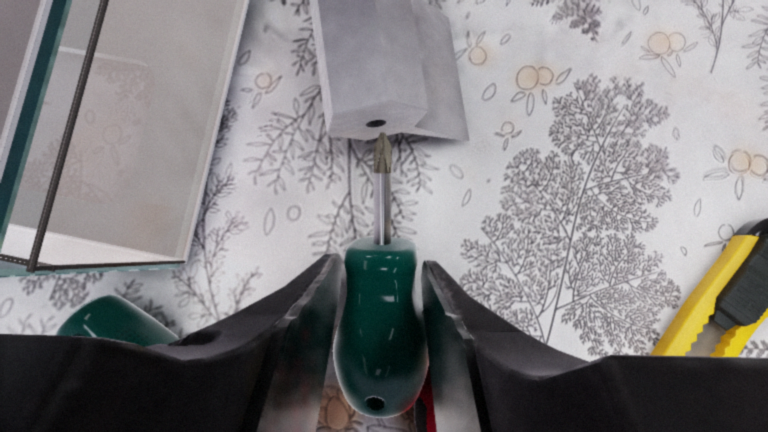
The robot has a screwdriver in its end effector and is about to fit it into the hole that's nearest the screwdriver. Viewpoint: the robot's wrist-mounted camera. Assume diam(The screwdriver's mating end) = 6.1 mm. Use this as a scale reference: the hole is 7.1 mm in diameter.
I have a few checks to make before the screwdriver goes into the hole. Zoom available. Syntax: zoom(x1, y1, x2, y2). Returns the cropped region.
zoom(330, 60, 480, 210)
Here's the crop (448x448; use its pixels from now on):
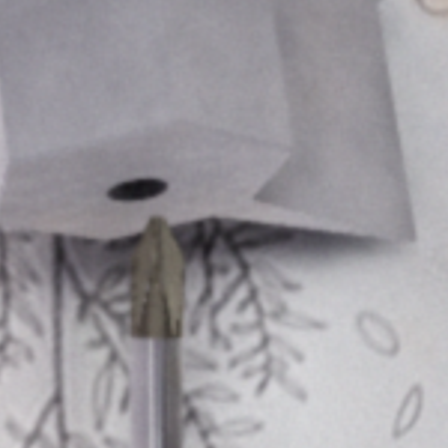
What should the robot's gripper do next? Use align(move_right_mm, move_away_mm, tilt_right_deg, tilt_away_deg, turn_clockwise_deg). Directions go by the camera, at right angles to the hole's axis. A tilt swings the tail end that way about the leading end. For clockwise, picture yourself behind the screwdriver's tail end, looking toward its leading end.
align(-1.8, 3.3, 9, -16, 0)
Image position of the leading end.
(157, 216)
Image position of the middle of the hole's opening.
(137, 190)
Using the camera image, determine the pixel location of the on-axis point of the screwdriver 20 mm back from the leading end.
(156, 396)
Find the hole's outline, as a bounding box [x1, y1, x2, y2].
[106, 178, 168, 201]
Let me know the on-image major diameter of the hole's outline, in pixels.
62 px
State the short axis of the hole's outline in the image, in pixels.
21 px
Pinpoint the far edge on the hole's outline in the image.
(139, 200)
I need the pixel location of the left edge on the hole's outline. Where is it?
(106, 194)
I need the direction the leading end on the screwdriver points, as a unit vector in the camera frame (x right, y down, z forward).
[0.01, -0.98, -0.18]
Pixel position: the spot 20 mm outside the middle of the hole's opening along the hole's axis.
(162, 361)
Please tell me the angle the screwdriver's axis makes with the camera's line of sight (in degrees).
88°
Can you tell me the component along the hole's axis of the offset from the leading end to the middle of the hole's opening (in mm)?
4 mm
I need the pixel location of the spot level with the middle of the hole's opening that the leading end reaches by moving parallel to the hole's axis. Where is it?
(152, 178)
